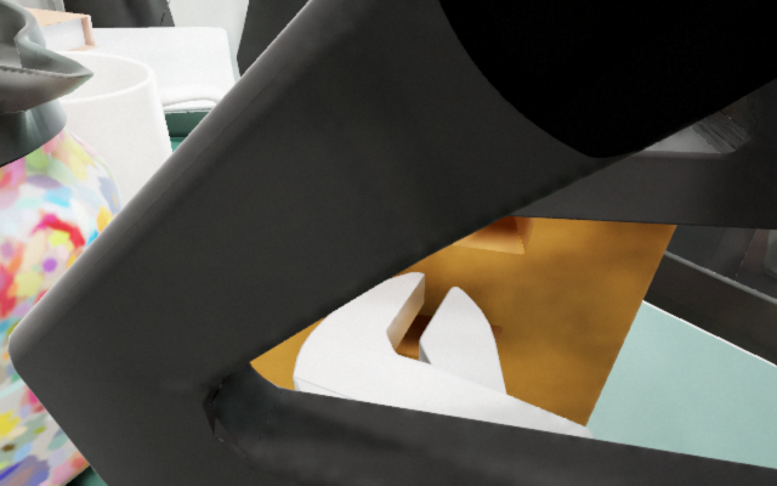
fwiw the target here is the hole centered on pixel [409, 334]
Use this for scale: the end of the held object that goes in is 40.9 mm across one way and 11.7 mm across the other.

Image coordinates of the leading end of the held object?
[410, 286]
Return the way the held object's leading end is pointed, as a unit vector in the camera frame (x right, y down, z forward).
[0.05, -0.69, 0.72]
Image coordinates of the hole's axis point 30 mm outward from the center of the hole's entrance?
[406, 438]
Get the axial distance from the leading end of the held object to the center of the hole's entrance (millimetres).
2.4
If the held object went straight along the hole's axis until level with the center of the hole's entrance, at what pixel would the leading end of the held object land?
[410, 280]
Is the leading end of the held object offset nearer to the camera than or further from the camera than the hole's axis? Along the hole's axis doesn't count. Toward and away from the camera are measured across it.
nearer
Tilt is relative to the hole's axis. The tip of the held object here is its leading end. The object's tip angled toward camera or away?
toward
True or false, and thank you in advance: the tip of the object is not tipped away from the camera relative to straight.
True
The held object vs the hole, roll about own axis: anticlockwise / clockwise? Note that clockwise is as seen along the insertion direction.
anticlockwise
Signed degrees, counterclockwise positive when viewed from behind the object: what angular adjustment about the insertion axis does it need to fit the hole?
-8
